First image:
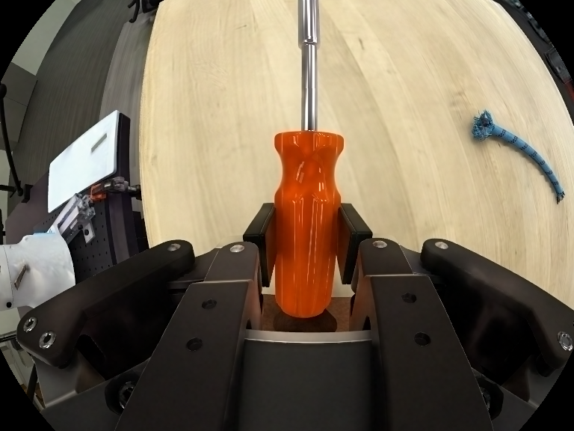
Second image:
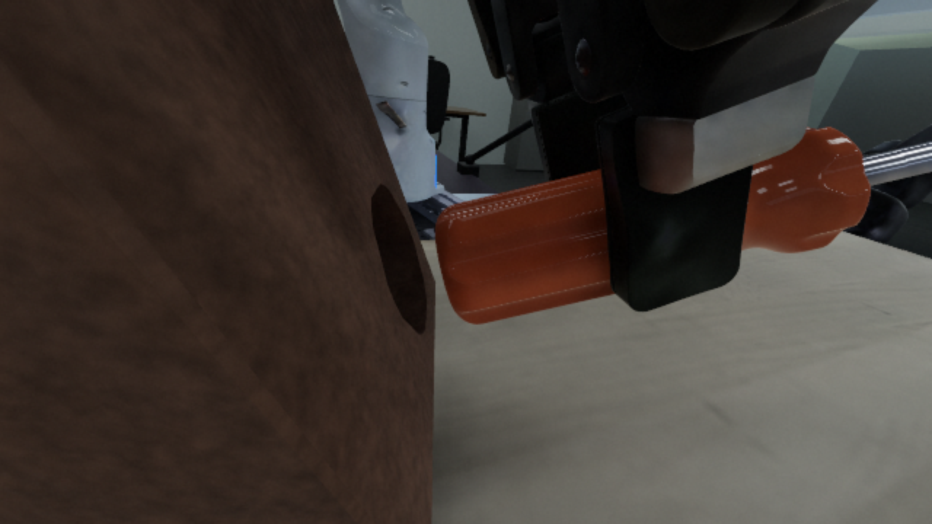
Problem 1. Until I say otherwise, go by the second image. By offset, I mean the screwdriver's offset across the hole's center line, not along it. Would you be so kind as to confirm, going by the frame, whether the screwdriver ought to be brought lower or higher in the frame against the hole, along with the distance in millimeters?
Higher, 4.9 mm
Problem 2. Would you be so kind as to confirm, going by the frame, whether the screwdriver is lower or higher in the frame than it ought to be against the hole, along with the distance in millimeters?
Lower, 4.9 mm
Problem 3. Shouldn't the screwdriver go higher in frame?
Yes
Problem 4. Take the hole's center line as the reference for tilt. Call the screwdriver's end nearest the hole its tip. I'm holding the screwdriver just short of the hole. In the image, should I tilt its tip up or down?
Down
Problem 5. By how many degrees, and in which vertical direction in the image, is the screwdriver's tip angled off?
2° up
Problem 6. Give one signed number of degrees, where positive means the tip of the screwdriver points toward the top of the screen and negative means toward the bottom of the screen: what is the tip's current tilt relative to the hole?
2
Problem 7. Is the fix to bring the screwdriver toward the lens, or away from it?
Toward the lens, 4.6 mm.
